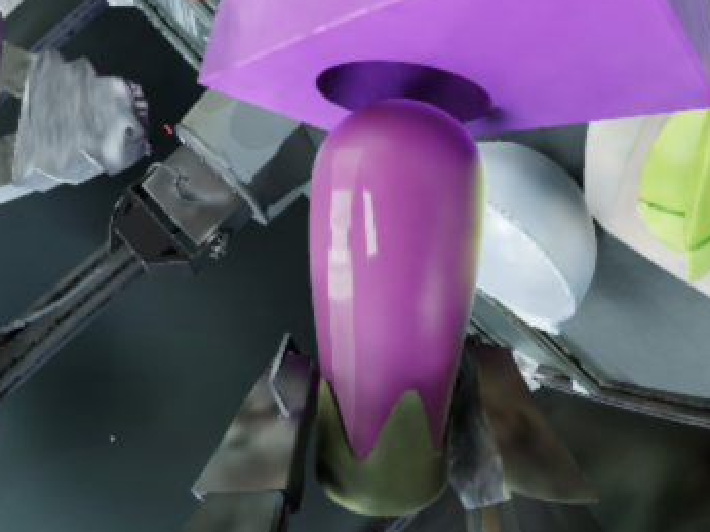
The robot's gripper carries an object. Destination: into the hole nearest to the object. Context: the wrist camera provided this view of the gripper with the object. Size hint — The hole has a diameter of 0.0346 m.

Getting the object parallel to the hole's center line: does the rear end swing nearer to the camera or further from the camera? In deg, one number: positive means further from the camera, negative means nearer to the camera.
0
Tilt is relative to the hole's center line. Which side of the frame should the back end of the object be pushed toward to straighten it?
Left
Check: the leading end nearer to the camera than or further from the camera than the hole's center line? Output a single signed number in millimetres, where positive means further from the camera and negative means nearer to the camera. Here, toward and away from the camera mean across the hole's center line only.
-4.4
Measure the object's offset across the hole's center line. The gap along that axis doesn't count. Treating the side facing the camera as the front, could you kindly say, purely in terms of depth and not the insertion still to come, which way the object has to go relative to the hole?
Toward the back
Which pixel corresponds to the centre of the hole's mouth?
(403, 97)
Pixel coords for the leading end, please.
(404, 103)
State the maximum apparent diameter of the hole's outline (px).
178 px
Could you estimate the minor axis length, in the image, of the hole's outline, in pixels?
61 px
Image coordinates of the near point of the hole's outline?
(407, 62)
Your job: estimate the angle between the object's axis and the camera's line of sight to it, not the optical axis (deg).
71°
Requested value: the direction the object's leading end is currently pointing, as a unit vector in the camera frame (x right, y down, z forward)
[0.06, -0.97, 0.24]
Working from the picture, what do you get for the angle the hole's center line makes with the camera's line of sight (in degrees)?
70°
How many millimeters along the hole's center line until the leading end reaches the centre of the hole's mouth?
2.8 mm
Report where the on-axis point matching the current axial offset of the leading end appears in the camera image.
(401, 110)
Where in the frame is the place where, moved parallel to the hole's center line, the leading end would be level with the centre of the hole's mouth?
(406, 90)
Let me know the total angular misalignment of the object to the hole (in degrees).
4°
